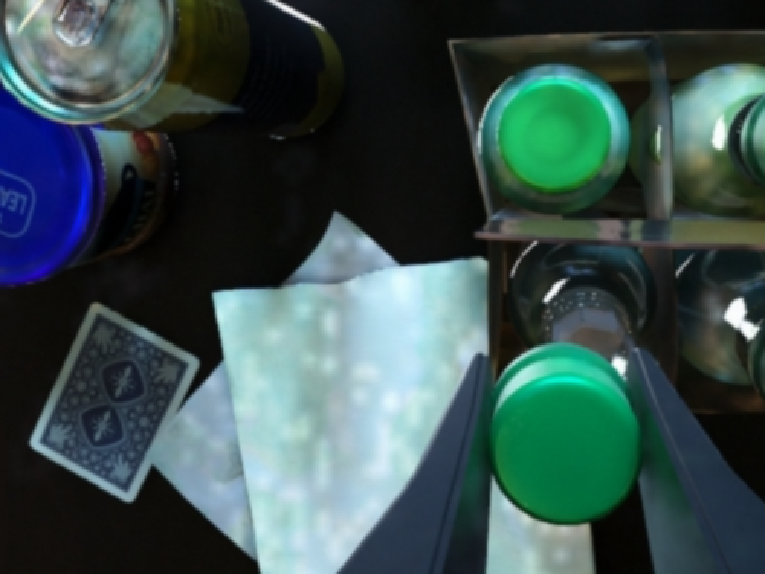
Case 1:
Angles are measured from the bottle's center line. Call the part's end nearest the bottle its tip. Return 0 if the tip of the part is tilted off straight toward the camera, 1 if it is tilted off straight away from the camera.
1
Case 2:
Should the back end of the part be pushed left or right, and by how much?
Left, 2°
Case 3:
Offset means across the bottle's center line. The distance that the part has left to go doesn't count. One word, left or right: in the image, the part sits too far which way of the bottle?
left
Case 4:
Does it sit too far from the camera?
No.
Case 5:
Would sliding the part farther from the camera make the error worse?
No
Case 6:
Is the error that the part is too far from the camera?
No
